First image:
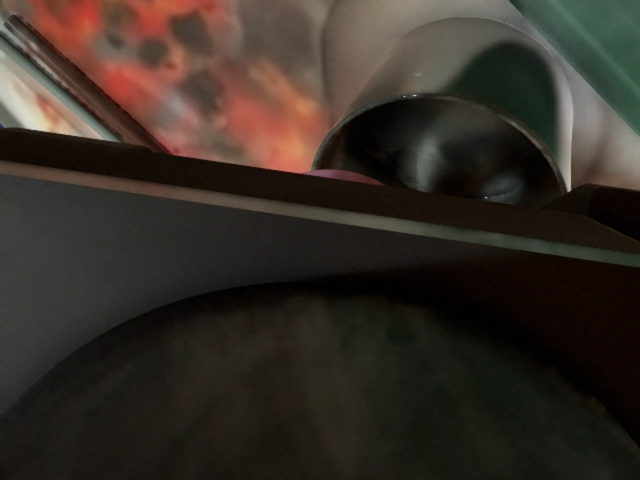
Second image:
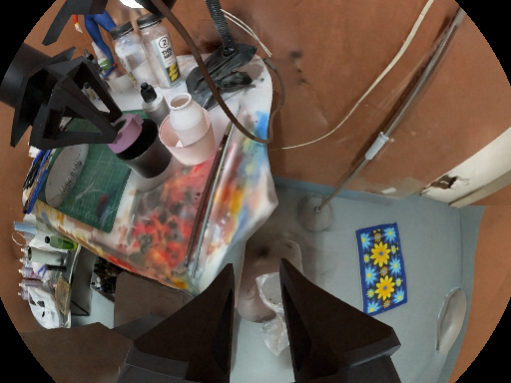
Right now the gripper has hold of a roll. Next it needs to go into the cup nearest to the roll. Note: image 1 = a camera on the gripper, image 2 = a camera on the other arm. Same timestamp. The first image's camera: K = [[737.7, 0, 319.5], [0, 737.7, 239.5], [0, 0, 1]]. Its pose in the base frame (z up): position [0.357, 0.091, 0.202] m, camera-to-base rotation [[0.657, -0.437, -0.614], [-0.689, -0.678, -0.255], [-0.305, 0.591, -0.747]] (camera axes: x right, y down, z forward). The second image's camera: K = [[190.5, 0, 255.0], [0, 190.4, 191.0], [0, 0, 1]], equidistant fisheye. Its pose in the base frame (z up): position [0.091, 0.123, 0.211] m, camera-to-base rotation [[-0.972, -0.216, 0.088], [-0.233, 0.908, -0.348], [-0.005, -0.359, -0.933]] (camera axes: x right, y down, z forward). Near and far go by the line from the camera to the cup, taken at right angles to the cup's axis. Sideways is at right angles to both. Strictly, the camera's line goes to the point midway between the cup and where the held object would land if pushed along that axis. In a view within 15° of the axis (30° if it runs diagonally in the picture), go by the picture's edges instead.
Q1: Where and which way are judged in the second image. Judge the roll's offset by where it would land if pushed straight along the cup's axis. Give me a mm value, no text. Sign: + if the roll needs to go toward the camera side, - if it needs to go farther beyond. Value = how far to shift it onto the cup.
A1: -16.8
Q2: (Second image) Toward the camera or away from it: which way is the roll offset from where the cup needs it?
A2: Toward
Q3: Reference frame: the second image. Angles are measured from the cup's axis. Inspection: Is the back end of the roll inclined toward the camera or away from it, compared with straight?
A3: The back end is inclined 14° away from the camera.
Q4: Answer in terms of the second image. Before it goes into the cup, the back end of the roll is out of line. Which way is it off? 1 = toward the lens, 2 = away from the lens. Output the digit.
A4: 2
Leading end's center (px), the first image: [337, 248]
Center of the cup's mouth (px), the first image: [432, 213]
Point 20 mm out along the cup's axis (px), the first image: [415, 263]
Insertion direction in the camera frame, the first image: [0.30, -0.59, 0.75]
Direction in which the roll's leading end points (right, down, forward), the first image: [0.09, -0.55, 0.83]
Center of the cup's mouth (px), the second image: [135, 138]
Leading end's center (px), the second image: [127, 138]
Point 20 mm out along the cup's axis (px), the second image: [127, 128]
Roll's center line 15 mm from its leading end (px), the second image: [119, 129]
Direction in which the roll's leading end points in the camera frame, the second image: [0.19, 0.49, 0.85]
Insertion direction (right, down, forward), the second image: [0.01, 0.36, 0.93]
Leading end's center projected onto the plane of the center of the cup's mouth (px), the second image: [136, 148]
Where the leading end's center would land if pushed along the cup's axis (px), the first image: [361, 197]
